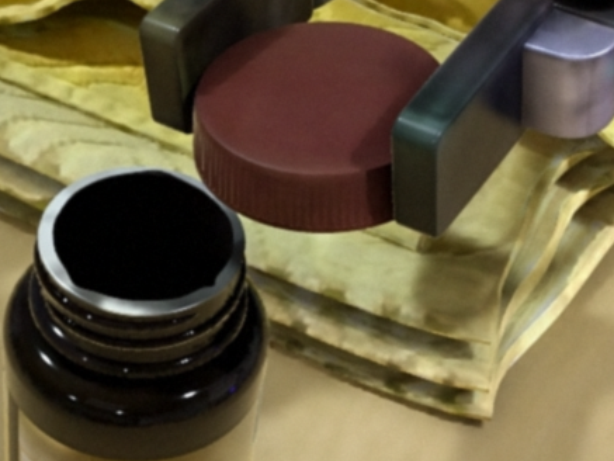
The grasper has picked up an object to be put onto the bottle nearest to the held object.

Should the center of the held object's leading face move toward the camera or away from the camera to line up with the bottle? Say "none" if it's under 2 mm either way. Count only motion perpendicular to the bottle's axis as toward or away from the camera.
none
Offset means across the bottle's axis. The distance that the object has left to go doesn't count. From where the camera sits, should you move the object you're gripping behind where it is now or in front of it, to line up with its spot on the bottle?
Behind
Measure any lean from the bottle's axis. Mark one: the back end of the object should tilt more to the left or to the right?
right
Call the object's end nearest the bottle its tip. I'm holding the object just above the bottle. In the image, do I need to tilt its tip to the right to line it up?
No
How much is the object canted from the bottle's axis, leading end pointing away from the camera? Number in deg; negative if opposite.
-4
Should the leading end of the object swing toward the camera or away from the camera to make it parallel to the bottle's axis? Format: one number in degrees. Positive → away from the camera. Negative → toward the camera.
4
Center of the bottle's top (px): (142, 236)
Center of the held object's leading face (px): (325, 147)
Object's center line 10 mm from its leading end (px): (324, 96)
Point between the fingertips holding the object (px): (281, 137)
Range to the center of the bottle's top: 29.7 cm
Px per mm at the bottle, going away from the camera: 4.3
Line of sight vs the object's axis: 52°
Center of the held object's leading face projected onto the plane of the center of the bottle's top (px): (307, 259)
